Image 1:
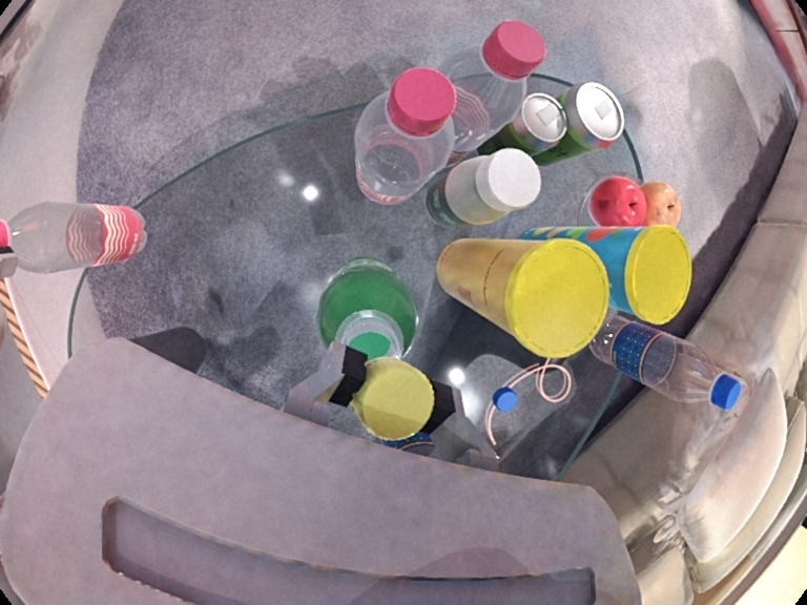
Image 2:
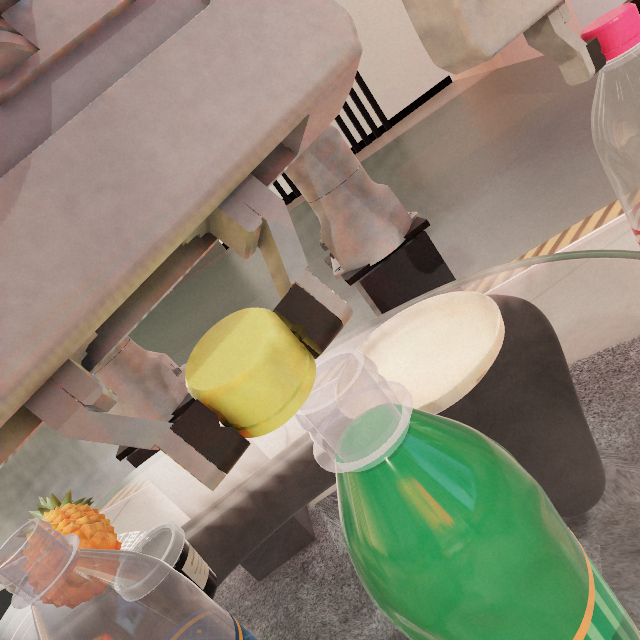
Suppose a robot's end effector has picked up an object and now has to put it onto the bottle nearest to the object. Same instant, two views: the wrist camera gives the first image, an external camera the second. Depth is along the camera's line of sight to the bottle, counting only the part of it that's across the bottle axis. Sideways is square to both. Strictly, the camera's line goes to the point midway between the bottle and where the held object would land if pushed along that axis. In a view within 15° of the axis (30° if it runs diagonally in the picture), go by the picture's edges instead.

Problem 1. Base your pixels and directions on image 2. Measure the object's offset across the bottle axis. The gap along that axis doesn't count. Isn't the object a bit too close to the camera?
No
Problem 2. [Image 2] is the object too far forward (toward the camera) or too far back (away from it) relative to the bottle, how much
too far back, 7.1 mm
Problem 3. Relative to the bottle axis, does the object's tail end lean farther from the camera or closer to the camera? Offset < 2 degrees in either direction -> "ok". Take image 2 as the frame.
Closer
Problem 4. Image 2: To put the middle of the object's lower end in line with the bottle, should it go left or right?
Right
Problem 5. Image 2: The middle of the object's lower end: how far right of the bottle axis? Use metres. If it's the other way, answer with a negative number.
-0.0136
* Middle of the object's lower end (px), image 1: (385, 392)
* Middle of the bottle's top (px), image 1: (370, 356)
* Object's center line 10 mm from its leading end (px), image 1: (391, 398)
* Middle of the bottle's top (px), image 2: (325, 380)
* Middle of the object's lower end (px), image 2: (268, 389)
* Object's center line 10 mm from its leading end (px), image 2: (247, 368)
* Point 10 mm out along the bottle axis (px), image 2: (304, 354)
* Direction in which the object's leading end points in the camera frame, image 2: [0.50, 0.65, 0.58]
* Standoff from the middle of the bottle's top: 0.0062 m
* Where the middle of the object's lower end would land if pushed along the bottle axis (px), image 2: (281, 404)
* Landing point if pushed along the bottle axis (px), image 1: (384, 386)
